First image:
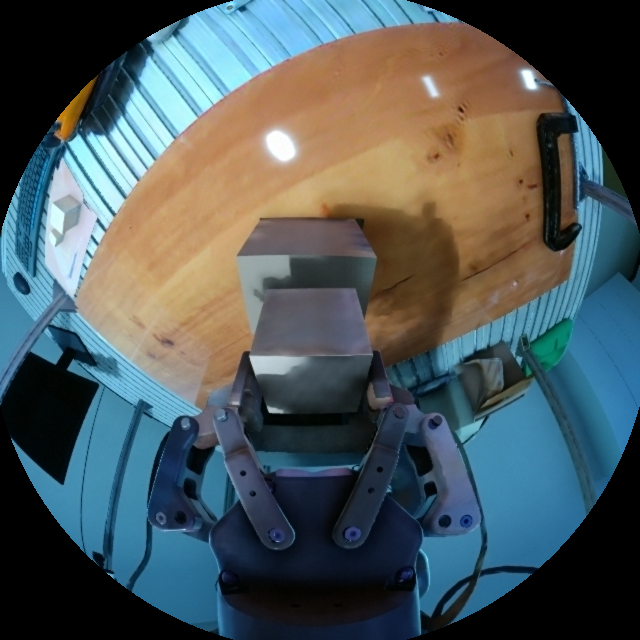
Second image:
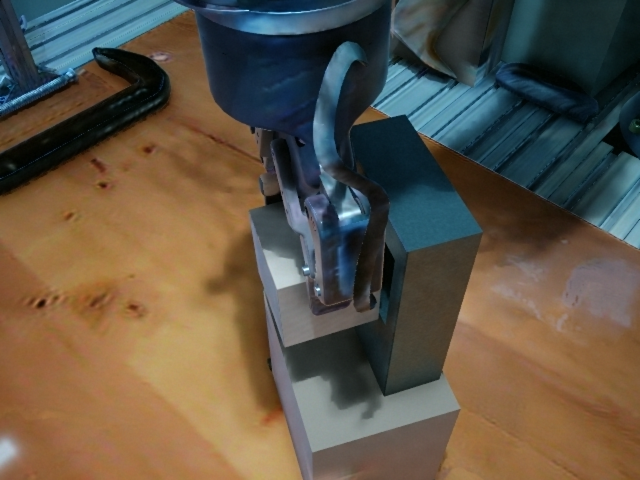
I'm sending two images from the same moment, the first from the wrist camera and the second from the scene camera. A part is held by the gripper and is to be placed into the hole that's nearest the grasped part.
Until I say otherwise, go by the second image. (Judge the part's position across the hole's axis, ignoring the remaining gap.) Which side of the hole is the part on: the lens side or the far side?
the far side
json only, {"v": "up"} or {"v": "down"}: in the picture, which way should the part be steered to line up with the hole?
{"v": "down"}
